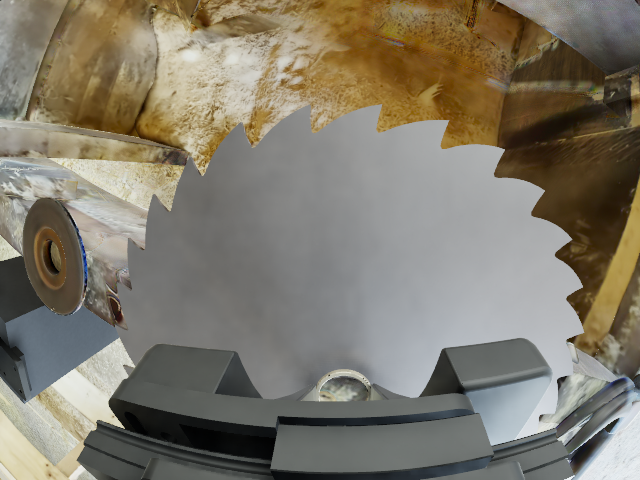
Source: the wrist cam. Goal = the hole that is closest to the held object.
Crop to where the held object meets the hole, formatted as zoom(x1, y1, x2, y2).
zoom(290, 350, 390, 450)
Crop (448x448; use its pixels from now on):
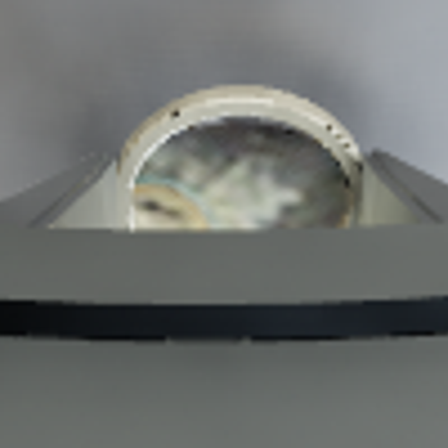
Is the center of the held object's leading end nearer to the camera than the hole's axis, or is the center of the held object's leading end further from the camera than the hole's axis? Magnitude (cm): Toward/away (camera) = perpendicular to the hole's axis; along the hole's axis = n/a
nearer, 0.80 cm
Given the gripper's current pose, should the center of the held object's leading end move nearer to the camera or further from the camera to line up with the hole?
further
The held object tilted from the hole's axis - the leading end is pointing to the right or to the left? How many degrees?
left, 1.7°
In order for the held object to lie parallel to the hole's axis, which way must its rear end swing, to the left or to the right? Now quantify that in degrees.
left, 1.7°
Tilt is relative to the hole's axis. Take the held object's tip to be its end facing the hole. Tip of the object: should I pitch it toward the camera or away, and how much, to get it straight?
Toward, 5.4°
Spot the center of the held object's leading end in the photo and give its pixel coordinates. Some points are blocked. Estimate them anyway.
[239, 193]
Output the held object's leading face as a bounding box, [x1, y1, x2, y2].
[113, 85, 366, 290]
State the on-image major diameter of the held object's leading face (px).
255 px
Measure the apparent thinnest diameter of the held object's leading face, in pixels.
204 px
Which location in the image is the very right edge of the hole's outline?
[364, 221]
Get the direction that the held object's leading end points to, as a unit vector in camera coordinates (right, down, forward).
[0.07, -0.07, 0.99]
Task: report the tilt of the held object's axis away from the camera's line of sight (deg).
32.9°
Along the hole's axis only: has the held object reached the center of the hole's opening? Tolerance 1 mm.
no
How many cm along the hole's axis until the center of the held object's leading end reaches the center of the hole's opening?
0.49 cm
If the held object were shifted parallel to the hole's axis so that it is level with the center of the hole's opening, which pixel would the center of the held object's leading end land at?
[241, 168]
